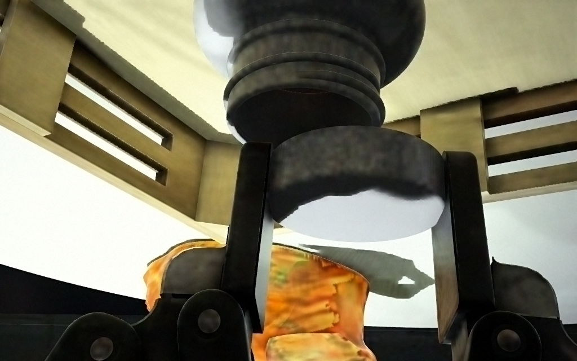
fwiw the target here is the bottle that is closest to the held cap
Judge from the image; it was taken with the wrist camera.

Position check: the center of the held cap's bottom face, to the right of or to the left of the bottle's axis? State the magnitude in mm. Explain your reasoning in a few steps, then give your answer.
Leading end at (355, 169), bottle at (302, 127)
Gap along the axis ≈ 6.6 mm
Pushed straight on, it lands at (355, 144)
Its miss has a component of 53.2 px right
Scale that way ≈ 4.3 px/mm
Offset = 53.2 / 4.3 = 12.4 mm
Answer: Right, 12.4 mm

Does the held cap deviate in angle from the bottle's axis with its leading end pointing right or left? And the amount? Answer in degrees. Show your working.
Leading end at (355, 169)
10 mm back along its center line: (354, 208)
If it were straight, that would be at (354, 208)
The difference has a component of 0.2 px left
At about 4.44 px/mm, that's 0.2 / 4.44 = 0.0 mm
Its tail end leans asin(0.0 / 10) = 0° that way
Answer: 0 degrees

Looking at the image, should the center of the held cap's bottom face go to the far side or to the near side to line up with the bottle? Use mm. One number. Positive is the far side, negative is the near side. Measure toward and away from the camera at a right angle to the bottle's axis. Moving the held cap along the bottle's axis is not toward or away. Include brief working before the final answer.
Leading end at (355, 169), bottle at (302, 127)
Gap along the axis ≈ 6.6 mm
Pushed straight on, it lands at (355, 144)
Its miss has a component of 15.8 px to the far side
Scale that way ≈ 2.12 px/mm
Offset = 15.8 / 2.12 = 7.5 mm
Answer: -7.5

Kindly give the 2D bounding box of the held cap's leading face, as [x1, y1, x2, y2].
[268, 125, 444, 203]

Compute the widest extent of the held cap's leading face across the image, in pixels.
176 px

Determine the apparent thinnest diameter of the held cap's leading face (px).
78 px

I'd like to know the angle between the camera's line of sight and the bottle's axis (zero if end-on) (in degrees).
60 degrees

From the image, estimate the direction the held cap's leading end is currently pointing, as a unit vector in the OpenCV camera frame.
[0.06, -0.90, 0.42]

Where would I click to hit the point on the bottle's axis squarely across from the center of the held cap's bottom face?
(301, 152)

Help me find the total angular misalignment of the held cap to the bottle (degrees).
0 degrees
